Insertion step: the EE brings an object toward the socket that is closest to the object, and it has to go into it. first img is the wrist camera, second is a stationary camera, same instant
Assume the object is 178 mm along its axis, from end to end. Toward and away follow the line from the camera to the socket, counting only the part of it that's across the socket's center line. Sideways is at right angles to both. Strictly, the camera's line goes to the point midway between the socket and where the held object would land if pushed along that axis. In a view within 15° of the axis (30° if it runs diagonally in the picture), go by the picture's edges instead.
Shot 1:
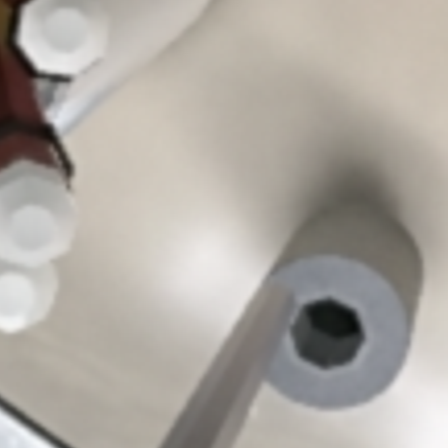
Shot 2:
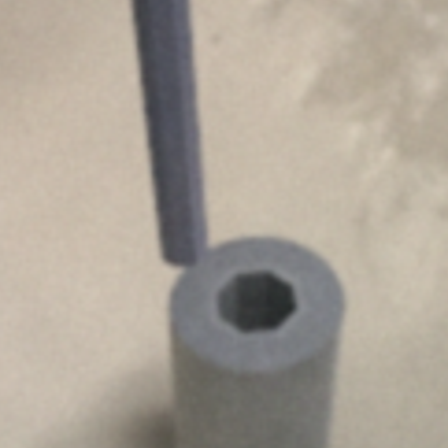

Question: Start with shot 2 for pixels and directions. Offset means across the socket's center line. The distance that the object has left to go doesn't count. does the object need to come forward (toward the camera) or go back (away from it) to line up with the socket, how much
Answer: back, 4.1 mm
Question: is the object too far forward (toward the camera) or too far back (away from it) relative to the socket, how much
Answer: too far forward, 4.1 mm
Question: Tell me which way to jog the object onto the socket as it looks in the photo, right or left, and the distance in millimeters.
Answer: Right, 10.4 millimeters
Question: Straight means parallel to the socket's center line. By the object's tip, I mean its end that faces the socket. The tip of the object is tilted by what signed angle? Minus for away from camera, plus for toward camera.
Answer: +3°
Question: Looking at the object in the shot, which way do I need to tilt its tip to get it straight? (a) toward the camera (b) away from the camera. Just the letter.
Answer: b
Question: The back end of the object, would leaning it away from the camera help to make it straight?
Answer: No
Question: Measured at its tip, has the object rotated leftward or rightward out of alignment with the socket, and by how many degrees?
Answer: Rightward, 3°
